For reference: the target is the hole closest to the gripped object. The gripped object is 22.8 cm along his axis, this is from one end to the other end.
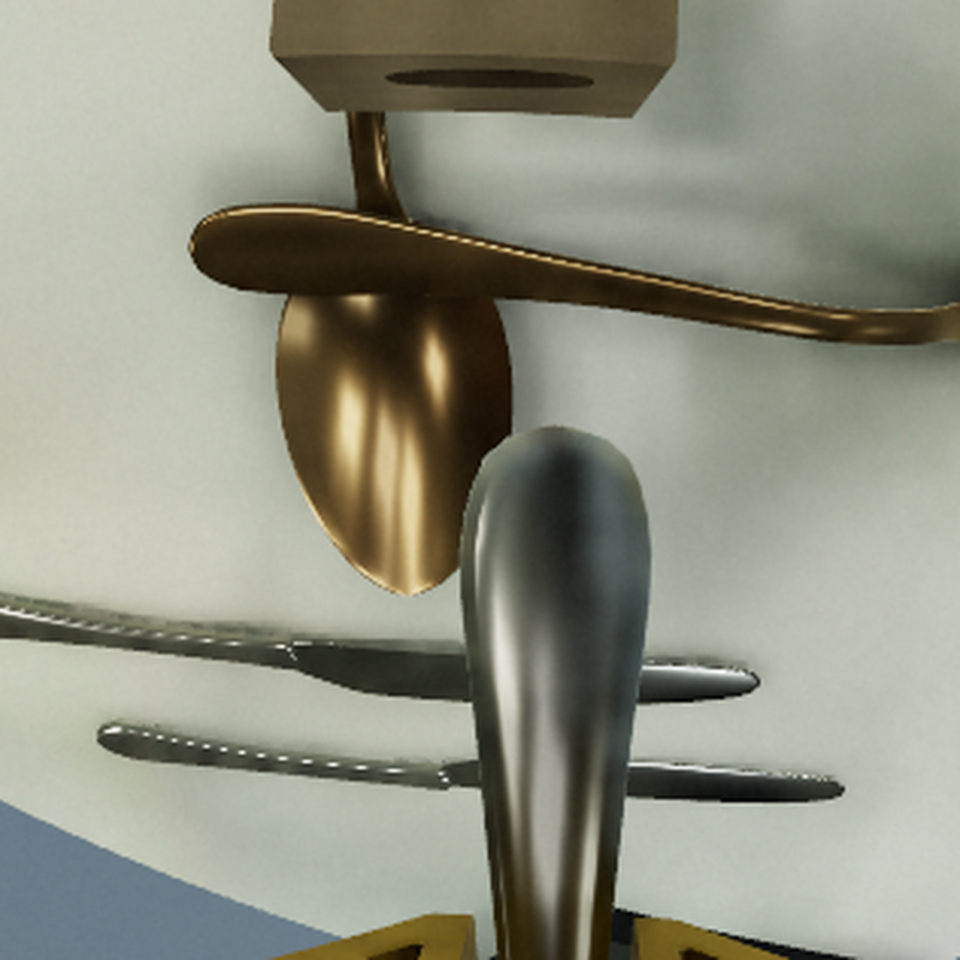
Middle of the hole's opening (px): [489, 79]
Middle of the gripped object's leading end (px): [559, 424]
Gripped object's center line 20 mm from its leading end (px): [553, 648]
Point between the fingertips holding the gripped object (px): [554, 943]
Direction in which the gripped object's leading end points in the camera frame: [0.03, -1.00, -0.02]
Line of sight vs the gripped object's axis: 87°
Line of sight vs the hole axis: 76°
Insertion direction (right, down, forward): [0.04, -0.98, -0.22]
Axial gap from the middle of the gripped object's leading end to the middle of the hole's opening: 31.8 mm
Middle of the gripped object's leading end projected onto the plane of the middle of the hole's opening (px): [574, 67]
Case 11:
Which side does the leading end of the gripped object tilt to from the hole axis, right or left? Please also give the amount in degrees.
0°
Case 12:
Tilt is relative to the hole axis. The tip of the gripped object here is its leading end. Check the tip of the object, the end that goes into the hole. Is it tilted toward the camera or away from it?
Away from it
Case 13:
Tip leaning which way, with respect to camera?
Away from the camera.
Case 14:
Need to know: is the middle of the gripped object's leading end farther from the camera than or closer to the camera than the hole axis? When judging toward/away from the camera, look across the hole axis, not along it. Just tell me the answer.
Closer
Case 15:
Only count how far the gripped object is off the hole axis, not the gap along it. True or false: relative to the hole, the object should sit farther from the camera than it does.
True
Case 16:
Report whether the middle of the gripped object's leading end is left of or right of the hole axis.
Right
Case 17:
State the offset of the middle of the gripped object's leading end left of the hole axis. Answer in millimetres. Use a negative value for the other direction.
-7.6
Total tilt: 11°
